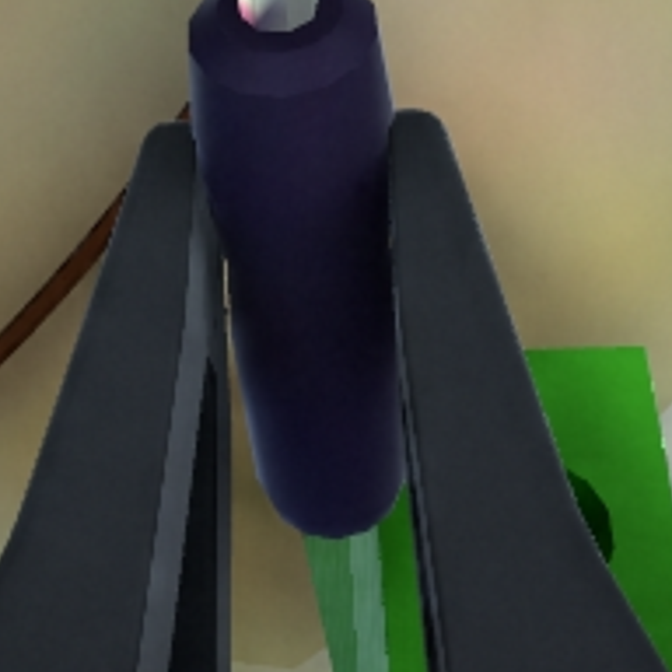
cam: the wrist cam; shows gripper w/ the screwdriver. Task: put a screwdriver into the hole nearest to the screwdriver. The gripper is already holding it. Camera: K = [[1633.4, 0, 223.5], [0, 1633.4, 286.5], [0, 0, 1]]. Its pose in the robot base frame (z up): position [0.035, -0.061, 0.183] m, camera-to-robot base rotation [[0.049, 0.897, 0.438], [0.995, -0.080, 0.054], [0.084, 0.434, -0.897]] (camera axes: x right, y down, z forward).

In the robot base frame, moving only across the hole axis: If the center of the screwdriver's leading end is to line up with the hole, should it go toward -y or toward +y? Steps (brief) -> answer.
Move to the right ≈ 17.5 mm, along [0.13, 0.95, 0.29]
Move further from the camera ≈ 1.4 mm, along [-0.47, 0.32, -0.82]
y: 17.5 × 0.95 + 1.4 × 0.32 = 17.1 mm
Answer: +y
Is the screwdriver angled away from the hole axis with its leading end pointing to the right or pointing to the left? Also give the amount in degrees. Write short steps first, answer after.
Leading end at [335, 487]
50 mm back along its center line: [287, 67]
If it were straight, that would be at [358, 112]
The difference has a component of 81.0 px to the left
At about 15.81 px/mm, that's 81.0 / 15.81 = 5.1 mm
Its rear end leans asin(5.1 / 50) = 6° that way, so its leading end points to the right
Answer: 6° right
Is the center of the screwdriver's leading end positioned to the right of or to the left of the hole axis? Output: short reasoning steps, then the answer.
Leading end at [335, 487], hole at [532, 531]
Gap along the axis ≈ 3.9 mm
Pushed straight in, it lands at [333, 507]
Its miss has a component of 199.9 px to the left
Scale that way ≈ 11.4 px/mm
Offset = 199.9 / 11.4 = 17.5 mm
Answer: Left
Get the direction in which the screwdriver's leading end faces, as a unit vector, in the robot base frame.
[0.91, 0.10, -0.41]
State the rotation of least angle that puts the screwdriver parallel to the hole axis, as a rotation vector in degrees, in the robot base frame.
[-2, 5, -4]
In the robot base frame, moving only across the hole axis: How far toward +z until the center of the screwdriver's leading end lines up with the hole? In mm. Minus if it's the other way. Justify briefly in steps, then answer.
Move to the right ≈ 17.5 mm, along [0.13, 0.95, 0.29]
Move further from the camera ≈ 1.4 mm, along [-0.47, 0.32, -0.82]
z: 17.5 × 0.29 + 1.4 × -0.82 = 3.9 mm
Answer: 3.9
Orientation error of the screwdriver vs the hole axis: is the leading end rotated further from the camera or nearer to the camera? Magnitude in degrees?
3° nearer
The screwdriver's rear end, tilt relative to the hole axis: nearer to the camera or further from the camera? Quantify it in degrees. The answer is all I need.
3° further
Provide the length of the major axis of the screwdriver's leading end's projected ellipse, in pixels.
135
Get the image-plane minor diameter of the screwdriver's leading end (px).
115
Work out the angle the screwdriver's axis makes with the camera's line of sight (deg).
32
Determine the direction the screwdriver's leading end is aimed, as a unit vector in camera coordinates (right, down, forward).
[0.11, 0.63, 0.77]
